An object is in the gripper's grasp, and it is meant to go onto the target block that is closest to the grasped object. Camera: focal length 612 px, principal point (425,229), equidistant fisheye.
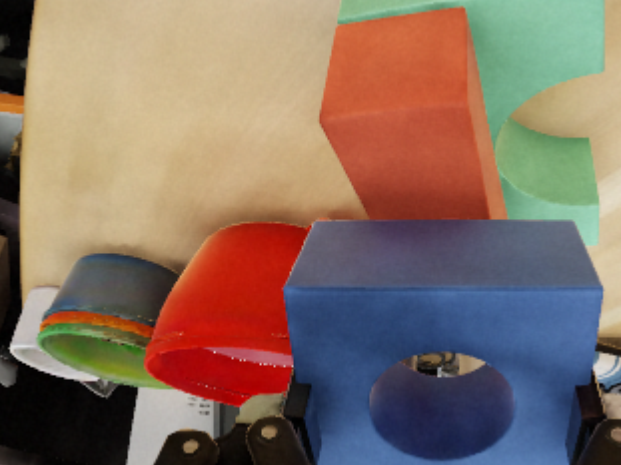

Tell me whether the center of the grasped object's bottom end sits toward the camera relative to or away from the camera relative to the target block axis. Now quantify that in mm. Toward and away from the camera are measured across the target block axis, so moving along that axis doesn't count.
toward, 5.4 mm

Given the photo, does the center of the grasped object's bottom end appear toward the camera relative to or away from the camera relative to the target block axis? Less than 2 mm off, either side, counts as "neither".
toward

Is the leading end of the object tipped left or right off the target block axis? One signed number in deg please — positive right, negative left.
0

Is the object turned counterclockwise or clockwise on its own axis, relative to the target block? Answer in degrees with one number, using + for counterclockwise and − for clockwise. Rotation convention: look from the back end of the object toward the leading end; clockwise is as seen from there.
-11

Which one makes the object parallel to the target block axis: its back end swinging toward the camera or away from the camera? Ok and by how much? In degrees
away, 34°

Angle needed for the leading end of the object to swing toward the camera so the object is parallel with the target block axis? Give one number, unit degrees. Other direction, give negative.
34

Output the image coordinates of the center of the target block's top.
(446,258)

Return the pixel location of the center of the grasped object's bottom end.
(444,329)

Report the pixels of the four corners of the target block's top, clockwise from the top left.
(313,125), (465,104), (519,331), (436,337)

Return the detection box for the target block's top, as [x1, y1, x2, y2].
[313, 104, 519, 337]

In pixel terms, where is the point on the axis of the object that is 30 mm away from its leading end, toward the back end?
(444,392)

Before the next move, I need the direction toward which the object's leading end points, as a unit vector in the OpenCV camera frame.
[0.03, -0.43, 0.90]

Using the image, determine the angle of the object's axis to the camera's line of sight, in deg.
35°

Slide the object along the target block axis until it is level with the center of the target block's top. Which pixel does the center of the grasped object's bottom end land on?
(444,250)

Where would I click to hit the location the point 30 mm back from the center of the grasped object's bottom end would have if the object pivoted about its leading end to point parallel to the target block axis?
(443,423)

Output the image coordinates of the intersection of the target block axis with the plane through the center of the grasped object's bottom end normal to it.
(446,335)

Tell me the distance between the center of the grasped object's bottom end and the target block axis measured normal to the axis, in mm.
5.4 mm
